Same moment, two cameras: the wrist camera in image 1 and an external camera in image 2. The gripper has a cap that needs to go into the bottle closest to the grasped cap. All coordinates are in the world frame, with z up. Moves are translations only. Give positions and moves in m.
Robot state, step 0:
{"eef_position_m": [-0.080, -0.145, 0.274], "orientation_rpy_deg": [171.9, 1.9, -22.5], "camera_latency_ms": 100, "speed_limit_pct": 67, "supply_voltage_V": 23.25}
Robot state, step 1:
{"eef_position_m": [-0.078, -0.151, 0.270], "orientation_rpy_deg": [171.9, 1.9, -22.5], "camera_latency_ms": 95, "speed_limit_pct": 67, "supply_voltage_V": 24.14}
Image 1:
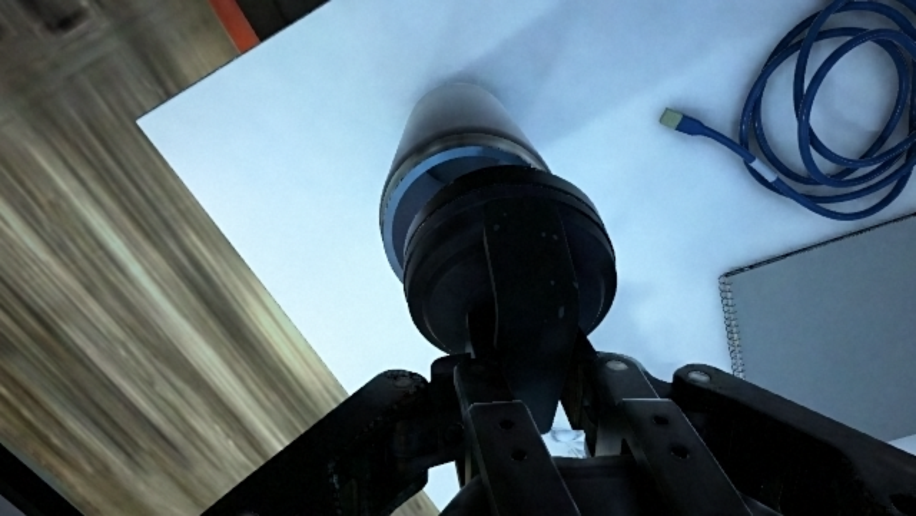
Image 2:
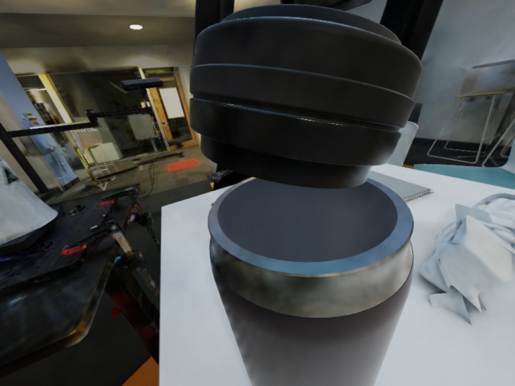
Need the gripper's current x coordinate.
-0.078 m
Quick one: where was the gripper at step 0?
[-0.080, -0.145, 0.274]
